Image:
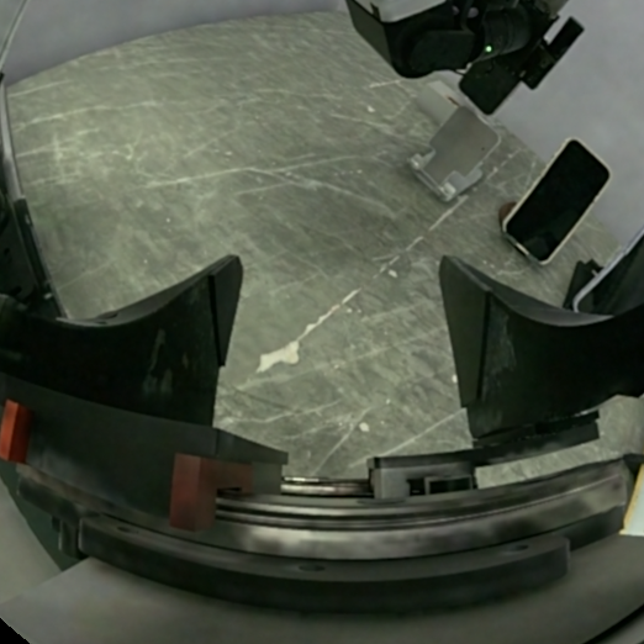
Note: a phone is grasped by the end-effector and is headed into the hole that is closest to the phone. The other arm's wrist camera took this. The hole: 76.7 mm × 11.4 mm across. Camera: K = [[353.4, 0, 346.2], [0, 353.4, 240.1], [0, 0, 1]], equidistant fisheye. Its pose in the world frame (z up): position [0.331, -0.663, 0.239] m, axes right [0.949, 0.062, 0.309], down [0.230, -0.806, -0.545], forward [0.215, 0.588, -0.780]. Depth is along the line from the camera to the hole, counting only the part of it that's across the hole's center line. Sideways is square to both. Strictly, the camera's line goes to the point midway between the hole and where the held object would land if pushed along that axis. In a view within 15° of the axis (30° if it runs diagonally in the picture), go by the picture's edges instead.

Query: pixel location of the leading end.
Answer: [471, 103]

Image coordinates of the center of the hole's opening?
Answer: [467, 113]

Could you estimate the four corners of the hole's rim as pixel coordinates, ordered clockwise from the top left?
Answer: [446, 97], [450, 96], [488, 128], [485, 130]

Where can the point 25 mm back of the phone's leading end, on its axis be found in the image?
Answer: [481, 91]

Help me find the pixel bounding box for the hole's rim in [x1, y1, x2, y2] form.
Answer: [446, 96, 488, 130]

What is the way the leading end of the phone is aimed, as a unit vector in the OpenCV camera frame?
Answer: [-0.37, 0.48, 0.80]

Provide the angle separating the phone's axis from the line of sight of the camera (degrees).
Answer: 67

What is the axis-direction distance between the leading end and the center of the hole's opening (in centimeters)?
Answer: 1.6

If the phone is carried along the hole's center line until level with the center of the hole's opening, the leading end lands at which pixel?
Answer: [466, 111]

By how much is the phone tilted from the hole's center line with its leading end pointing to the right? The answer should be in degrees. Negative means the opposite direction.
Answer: -5

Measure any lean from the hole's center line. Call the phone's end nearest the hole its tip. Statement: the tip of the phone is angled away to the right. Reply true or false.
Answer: false

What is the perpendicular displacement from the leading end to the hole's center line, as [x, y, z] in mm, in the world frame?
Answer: [0.9, -3.4, 0.0]

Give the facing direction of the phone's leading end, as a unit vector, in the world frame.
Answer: [-0.07, 0.06, -1.00]

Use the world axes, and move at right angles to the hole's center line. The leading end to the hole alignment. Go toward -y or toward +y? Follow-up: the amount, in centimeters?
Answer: Can't tell exactly from this view: somewhere between 0.6 cm -y and 0.8 cm +y. I'd look again from closer, or from another side.

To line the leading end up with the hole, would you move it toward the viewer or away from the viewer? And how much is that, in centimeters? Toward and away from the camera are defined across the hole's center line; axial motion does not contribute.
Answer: Hard to tell from this view: somewhere between 0.8 cm toward and 1.2 cm away. I'd look again from closer, or from another side.

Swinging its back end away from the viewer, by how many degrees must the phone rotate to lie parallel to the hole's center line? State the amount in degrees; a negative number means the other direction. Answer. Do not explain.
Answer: +1

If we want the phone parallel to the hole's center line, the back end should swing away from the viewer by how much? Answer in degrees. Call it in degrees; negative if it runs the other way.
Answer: +1

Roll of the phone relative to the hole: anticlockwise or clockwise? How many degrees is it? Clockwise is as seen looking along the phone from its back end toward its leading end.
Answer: 1° clockwise
